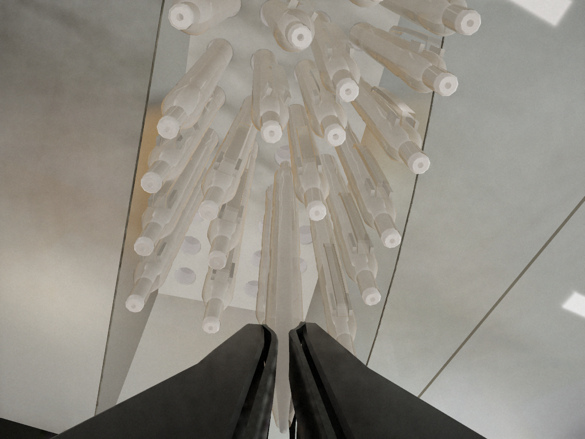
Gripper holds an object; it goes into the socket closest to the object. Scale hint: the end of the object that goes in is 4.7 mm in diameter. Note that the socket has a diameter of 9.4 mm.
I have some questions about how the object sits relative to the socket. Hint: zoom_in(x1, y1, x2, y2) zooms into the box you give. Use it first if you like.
zoom_in(230, 130, 330, 230)
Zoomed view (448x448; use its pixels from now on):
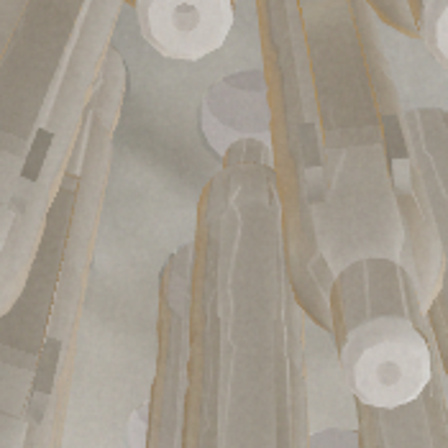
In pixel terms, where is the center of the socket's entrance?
(251, 120)
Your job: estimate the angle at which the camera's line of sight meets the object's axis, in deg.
20 deg
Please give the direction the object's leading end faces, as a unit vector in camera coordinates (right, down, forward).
[-0.01, -0.45, 0.90]
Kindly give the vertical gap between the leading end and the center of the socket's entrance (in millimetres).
0.2 mm
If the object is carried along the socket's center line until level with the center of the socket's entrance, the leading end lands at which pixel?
(248, 153)
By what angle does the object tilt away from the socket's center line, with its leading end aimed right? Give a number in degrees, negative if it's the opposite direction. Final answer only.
0
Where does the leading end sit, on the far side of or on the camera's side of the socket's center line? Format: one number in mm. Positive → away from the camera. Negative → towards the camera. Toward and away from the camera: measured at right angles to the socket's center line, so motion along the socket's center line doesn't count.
+3.4
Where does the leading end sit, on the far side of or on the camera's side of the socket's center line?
far side
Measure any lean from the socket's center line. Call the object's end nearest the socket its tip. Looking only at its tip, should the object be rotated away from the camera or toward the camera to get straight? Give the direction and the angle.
Toward the camera, 2°
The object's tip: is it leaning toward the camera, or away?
away
